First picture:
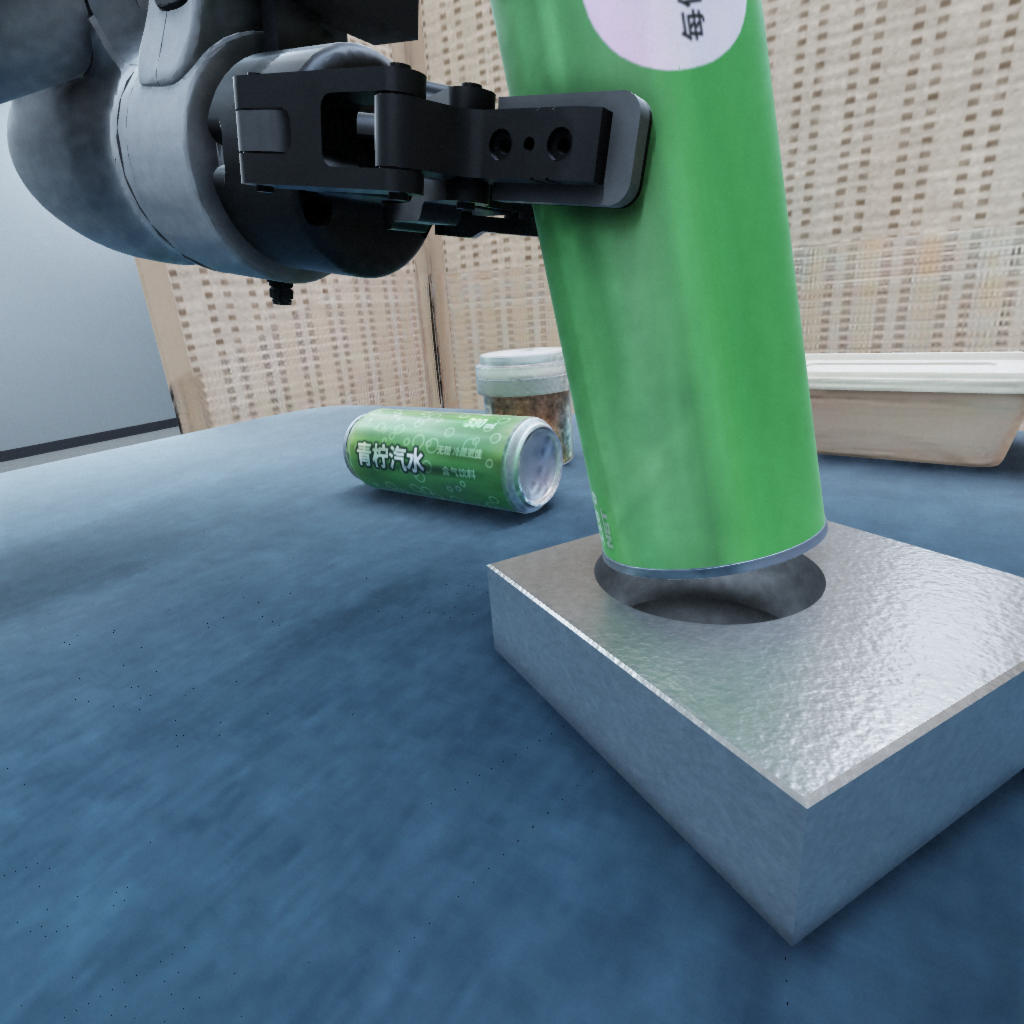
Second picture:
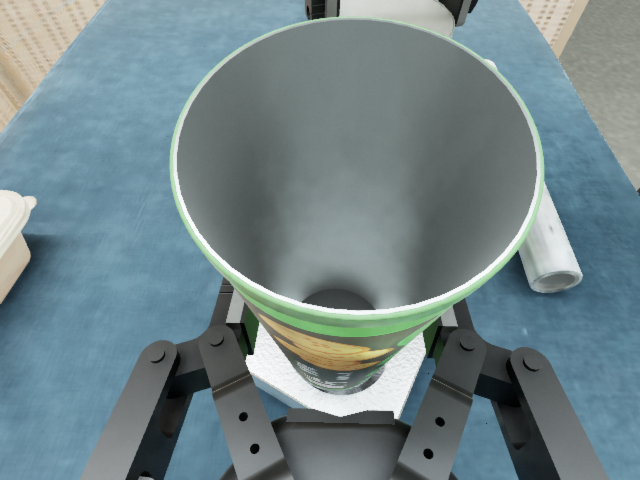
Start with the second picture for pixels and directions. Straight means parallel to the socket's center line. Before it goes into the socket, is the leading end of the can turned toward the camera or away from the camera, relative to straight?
away
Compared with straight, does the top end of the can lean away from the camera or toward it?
toward
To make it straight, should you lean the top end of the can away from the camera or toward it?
away
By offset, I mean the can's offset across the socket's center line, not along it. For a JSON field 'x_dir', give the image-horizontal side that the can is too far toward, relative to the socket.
left
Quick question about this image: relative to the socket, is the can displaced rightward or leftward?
It's displaced leftward.
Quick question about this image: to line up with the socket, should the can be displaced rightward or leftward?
It should be displaced rightward.
